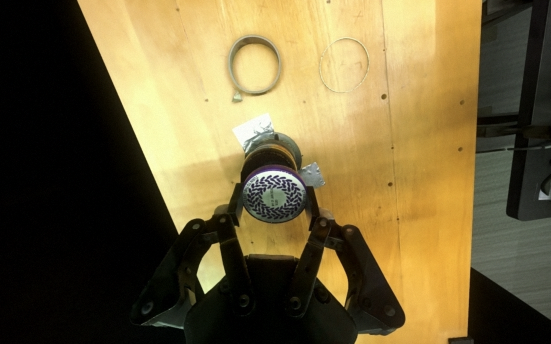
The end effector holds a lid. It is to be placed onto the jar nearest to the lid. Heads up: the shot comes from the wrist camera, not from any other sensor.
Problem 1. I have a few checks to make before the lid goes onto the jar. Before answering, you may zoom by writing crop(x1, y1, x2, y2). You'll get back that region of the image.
crop(190, 100, 330, 240)
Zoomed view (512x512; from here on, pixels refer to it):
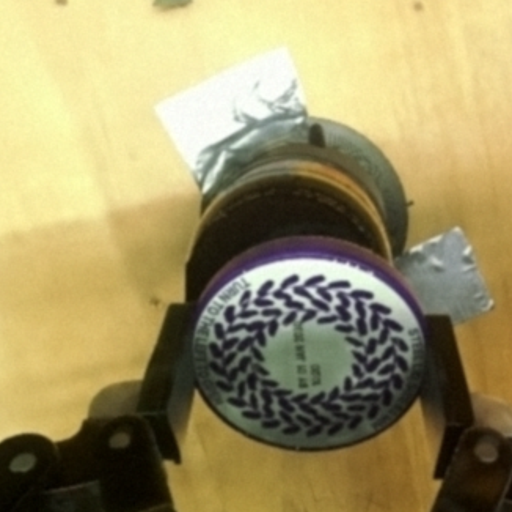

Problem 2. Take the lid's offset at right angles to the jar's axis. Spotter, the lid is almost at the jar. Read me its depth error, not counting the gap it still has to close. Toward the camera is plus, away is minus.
-8.7 mm

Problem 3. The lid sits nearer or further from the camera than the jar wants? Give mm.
Further, 8.7 mm.

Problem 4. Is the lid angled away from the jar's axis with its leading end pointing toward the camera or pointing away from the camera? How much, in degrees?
toward, 13°

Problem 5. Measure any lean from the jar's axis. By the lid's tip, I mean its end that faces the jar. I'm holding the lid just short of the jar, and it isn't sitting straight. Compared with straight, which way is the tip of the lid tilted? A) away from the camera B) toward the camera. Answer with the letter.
B

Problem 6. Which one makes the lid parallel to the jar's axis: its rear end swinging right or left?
left

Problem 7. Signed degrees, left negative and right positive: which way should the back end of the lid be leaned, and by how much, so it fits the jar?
-2°
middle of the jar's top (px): [283, 298]
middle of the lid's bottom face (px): [309, 340]
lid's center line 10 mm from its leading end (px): [308, 362]
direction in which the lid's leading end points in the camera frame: [0.02, -0.45, 0.89]
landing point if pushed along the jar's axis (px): [309, 331]
